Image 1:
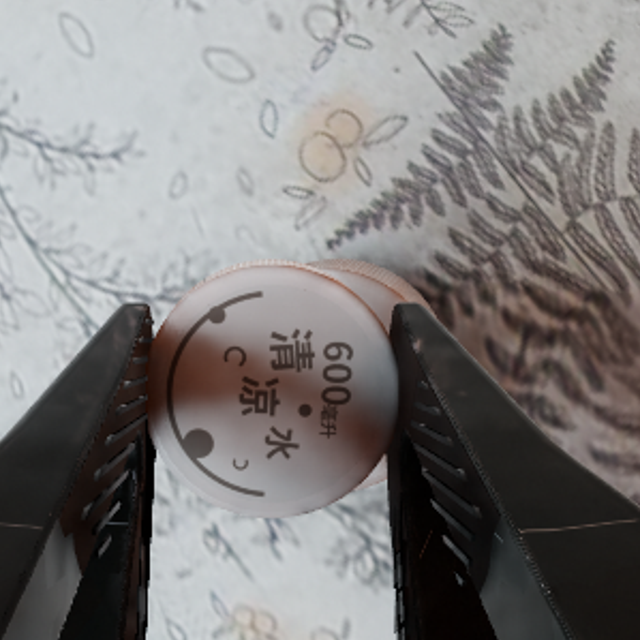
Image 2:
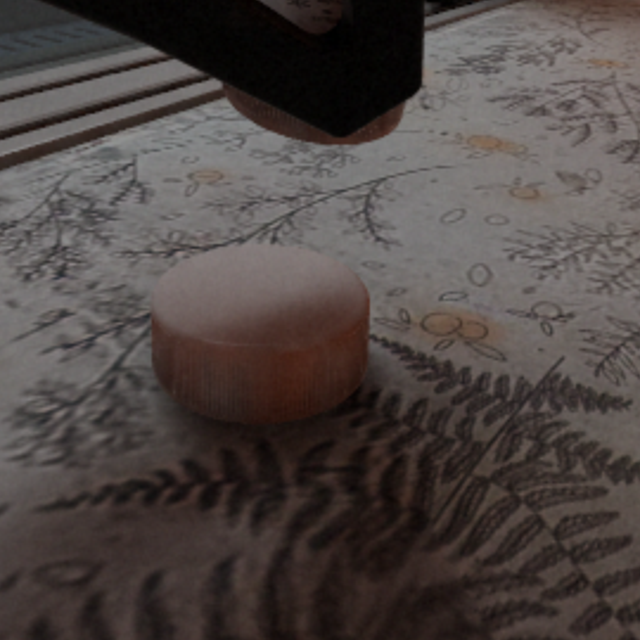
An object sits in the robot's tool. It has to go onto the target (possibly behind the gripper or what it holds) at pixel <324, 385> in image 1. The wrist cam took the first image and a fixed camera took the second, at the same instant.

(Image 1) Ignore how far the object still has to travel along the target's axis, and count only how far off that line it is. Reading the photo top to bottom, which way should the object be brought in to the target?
Toward the bottom
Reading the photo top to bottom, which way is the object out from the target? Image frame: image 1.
Toward the top
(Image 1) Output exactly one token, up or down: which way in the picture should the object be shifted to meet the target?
down
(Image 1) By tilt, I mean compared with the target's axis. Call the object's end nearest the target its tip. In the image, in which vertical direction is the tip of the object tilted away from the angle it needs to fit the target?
Down
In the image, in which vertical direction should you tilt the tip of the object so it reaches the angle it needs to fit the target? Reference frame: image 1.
Up
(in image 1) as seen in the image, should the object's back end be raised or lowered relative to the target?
it should be lowered.
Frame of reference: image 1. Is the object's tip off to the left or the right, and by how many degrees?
The left, 14°
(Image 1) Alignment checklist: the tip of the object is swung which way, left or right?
left
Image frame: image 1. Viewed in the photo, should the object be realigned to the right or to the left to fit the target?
Right
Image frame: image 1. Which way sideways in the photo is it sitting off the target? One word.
left
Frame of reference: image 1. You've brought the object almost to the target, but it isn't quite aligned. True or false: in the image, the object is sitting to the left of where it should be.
True
